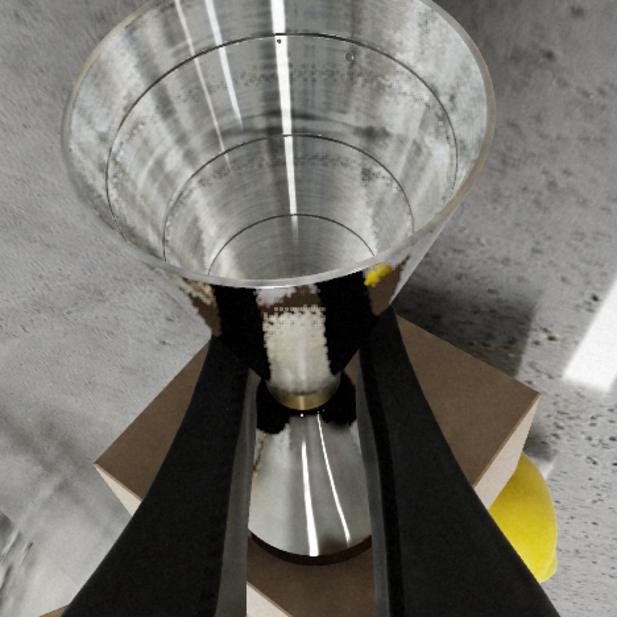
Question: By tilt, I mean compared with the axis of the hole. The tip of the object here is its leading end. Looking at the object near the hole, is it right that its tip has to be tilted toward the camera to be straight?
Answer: Yes

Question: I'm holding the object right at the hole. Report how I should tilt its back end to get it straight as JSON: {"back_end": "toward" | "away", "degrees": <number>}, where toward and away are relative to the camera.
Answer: {"back_end": "away", "degrees": 4.4}

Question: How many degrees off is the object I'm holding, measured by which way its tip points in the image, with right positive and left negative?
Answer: -1.5°

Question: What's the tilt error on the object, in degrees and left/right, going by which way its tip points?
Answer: 1.5° left

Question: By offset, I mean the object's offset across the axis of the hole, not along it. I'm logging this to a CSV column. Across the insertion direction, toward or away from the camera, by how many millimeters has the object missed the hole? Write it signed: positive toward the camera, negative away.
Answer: 2.1
